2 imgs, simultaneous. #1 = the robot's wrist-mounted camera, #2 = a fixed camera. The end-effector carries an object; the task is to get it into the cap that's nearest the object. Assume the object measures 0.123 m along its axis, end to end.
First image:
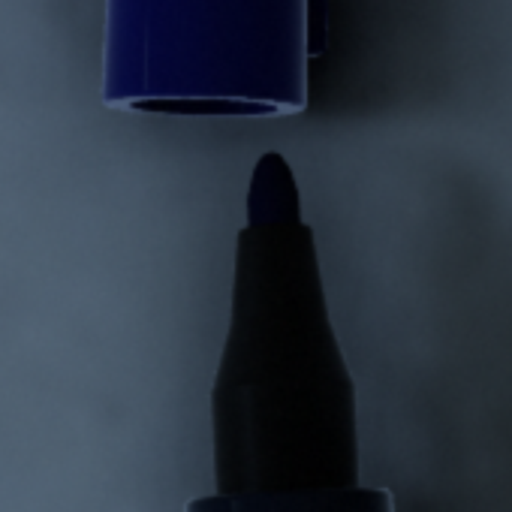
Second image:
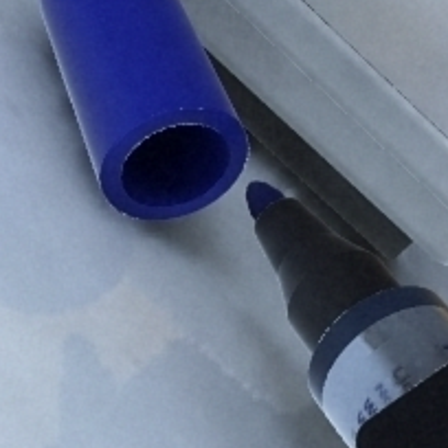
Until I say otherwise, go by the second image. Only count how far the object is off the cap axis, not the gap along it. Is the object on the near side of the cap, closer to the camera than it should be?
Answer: No

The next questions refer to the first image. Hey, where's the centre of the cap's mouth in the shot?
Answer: x=203, y=106

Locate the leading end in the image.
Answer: x=270, y=151

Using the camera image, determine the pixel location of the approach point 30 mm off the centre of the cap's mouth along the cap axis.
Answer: x=194, y=437

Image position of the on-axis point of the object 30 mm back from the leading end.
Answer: x=287, y=491

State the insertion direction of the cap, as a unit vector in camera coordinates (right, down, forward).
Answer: [0.03, -0.98, -0.19]

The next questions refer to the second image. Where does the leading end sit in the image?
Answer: x=251, y=184

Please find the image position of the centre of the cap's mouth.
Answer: x=175, y=166

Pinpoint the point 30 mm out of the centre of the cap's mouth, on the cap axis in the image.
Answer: x=250, y=346

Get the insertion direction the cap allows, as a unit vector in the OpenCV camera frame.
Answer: [-0.31, -0.67, 0.67]

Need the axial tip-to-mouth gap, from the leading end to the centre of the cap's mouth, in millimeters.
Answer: 4 mm

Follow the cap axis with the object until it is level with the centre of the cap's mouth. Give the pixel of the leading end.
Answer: x=240, y=160

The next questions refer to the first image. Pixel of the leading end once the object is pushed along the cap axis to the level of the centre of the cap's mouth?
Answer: x=272, y=101

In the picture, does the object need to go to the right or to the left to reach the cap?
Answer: It needs to go to the left.
